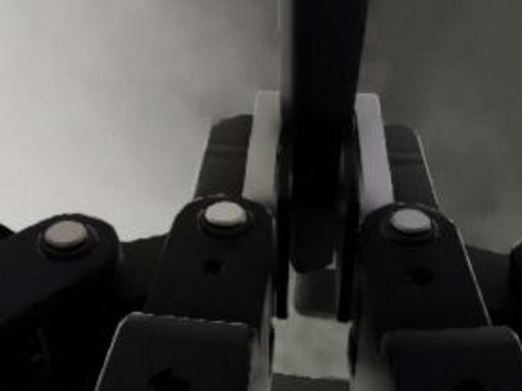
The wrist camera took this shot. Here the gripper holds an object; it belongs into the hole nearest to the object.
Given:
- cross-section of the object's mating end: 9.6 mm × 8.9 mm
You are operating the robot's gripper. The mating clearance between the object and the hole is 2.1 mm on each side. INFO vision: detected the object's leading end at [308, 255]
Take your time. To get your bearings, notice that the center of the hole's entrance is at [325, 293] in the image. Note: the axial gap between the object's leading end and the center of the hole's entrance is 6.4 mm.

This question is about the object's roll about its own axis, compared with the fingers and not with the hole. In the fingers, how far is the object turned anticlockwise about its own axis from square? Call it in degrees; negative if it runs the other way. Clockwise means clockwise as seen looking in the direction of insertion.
+23
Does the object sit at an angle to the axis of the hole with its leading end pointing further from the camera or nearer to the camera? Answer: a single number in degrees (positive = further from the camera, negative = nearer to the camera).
+4
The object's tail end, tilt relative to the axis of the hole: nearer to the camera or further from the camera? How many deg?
Nearer, 4 deg
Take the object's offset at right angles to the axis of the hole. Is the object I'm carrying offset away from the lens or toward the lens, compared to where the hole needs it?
It's offset away from the lens.
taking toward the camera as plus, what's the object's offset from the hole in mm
-5.1 mm
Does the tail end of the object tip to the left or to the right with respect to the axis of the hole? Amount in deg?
Left, 1 deg
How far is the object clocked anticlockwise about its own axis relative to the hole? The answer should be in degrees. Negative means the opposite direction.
+29
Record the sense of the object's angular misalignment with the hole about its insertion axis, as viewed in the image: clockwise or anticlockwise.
anticlockwise
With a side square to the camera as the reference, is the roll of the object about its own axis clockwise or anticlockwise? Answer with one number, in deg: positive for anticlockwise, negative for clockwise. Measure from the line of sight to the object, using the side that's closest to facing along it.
+25
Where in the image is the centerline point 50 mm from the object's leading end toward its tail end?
[317, 94]
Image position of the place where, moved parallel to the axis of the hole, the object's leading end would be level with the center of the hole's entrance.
[307, 271]
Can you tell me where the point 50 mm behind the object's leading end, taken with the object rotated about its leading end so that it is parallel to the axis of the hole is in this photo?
[325, 80]
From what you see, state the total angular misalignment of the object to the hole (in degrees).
4 deg
